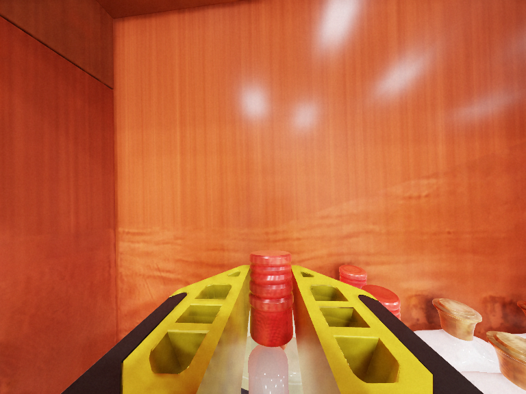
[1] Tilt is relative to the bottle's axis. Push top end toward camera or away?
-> toward
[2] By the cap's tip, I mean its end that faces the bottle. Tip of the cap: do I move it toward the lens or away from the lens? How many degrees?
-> Away from the lens, 12°
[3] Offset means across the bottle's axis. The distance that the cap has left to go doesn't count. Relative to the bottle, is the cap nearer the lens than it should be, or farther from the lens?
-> Farther
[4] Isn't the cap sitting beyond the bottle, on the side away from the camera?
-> Yes
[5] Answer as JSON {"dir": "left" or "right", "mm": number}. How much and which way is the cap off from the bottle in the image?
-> {"dir": "right", "mm": 2.0}
